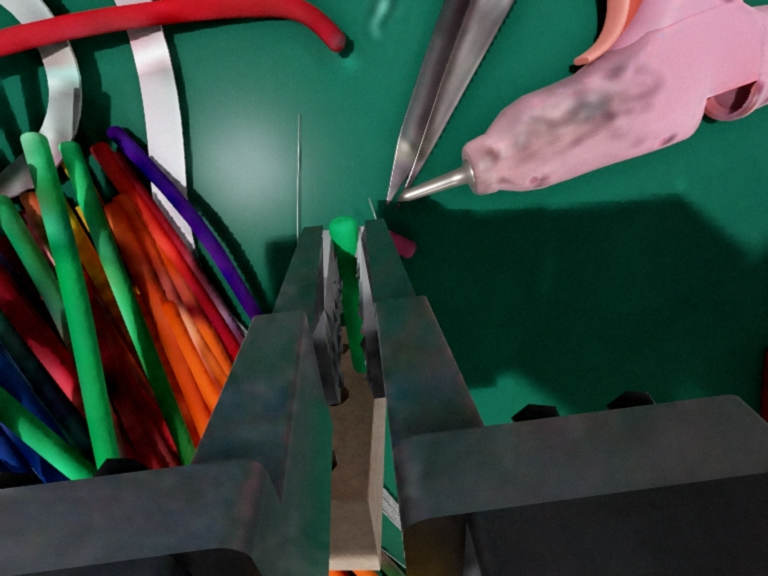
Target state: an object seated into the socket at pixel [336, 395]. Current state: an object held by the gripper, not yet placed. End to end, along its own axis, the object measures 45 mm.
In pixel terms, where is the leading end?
[365, 367]
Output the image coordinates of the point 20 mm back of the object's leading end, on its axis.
[356, 310]
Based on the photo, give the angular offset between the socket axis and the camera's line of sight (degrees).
44
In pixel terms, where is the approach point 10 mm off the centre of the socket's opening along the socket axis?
[331, 369]
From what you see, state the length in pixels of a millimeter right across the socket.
3.7
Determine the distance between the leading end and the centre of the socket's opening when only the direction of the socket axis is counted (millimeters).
4.6
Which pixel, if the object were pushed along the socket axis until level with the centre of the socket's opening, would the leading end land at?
[366, 379]
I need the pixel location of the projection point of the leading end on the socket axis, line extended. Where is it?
[334, 383]
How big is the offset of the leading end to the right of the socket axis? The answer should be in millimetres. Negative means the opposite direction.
9.0
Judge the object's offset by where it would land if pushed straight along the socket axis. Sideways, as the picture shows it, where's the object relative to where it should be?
Too far right
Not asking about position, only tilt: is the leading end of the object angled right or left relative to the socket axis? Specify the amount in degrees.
1° right
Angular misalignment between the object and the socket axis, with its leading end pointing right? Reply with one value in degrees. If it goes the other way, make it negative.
1
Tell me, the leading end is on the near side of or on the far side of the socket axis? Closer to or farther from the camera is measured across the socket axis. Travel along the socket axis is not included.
Far side
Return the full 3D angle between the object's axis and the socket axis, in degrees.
1
